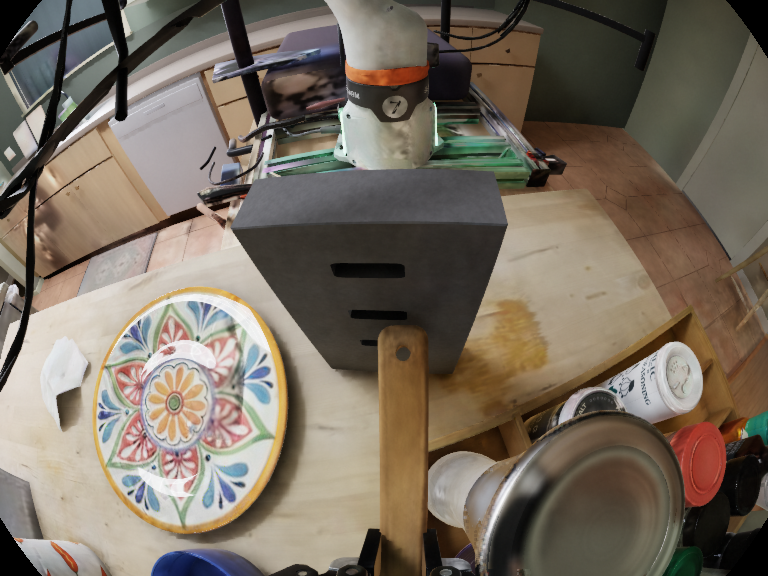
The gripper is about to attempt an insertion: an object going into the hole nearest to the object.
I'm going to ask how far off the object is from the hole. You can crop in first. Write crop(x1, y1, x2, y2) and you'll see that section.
crop(290, 250, 540, 500)
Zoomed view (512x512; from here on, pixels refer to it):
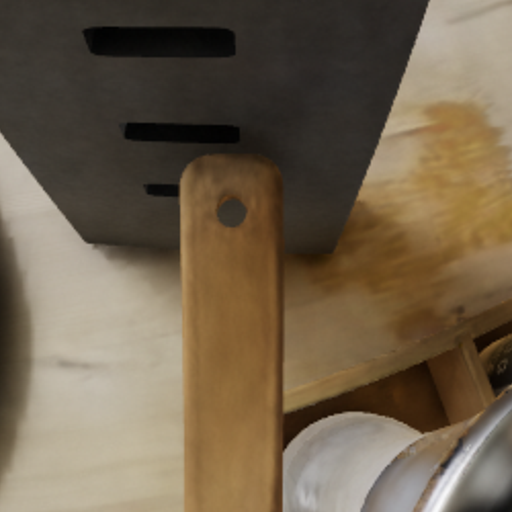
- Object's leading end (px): (231, 156)
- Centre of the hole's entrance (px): (179, 133)
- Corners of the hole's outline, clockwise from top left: (117, 121), (239, 125), (240, 144), (125, 140)
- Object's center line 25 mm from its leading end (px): (231, 250)
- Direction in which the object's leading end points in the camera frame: [0.01, -0.91, 0.41]
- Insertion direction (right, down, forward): [0.07, -0.85, 0.52]
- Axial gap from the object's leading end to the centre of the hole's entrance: 6 mm
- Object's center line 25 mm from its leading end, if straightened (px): (226, 247)
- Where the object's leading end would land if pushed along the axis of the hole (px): (232, 135)
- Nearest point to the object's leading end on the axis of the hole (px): (177, 154)

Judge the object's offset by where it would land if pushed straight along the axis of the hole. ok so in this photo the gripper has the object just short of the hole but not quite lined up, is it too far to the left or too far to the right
too far to the right

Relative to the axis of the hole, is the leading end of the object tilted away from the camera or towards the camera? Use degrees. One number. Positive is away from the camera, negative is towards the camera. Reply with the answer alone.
-8

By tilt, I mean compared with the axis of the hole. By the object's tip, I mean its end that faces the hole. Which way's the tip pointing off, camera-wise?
Toward the camera.

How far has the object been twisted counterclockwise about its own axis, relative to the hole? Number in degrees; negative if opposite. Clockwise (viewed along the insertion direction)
1

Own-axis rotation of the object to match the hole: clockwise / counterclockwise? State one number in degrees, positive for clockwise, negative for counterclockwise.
1

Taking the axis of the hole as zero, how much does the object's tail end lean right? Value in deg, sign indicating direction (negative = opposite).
4

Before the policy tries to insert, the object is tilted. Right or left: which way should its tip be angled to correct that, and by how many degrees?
Right, 4 degrees
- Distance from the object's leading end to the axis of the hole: 14 mm
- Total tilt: 8°
